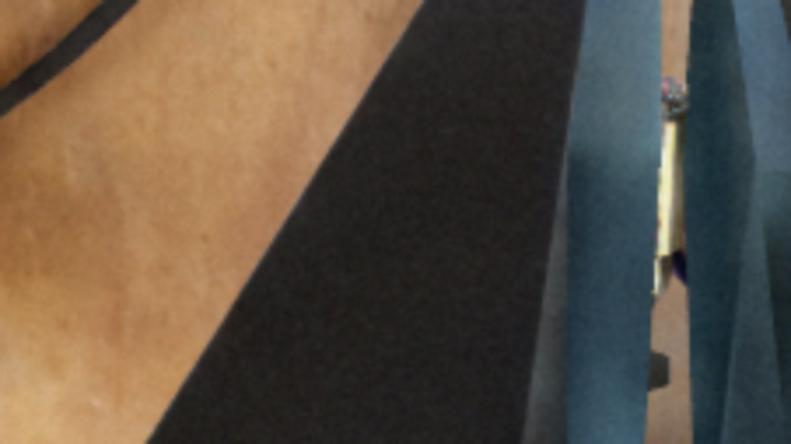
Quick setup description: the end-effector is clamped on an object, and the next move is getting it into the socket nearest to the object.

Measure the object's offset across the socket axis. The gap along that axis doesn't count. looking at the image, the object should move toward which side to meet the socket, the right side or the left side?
the left side
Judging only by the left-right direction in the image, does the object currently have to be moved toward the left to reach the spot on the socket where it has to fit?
Yes
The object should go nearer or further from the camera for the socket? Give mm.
Nearer, 6 mm.
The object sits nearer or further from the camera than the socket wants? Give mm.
Further, 6 mm.
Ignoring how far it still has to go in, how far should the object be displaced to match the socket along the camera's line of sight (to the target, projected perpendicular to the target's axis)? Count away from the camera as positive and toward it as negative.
-6 mm
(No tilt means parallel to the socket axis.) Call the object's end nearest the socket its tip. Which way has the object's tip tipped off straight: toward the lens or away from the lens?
Away from the lens, by 25.9°.
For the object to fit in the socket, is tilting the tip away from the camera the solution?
No
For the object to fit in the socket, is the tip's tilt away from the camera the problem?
Yes
